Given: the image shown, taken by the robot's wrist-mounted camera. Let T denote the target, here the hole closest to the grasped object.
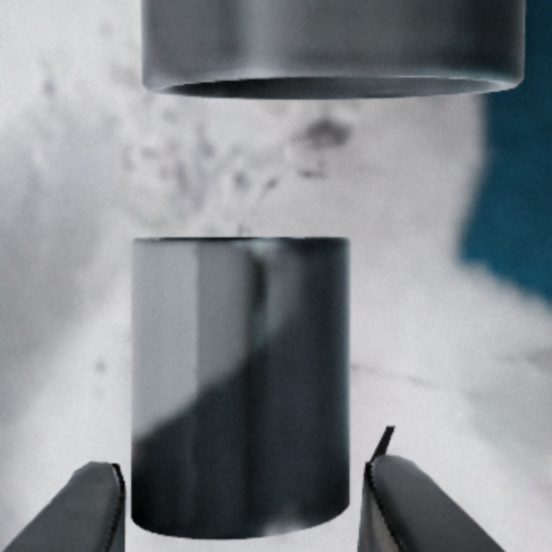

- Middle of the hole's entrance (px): (329, 88)
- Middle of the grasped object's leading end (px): (240, 234)
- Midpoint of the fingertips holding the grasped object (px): (243, 512)
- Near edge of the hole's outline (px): (338, 76)
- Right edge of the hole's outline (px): (495, 87)
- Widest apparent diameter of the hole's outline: 332 px
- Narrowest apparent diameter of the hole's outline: 21 px
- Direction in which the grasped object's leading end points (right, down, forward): [0.00, -1.00, -0.01]
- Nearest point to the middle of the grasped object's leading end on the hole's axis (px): (328, 246)
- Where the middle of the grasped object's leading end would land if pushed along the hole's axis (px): (240, 98)

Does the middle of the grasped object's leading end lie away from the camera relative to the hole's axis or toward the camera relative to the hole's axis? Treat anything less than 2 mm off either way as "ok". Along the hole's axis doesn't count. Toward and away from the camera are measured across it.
Away

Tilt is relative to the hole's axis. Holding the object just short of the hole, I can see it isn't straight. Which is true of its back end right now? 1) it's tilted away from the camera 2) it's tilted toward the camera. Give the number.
2

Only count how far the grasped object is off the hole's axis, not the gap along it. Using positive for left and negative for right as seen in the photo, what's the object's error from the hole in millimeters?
+7.1 mm
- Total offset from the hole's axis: 1.40 cm
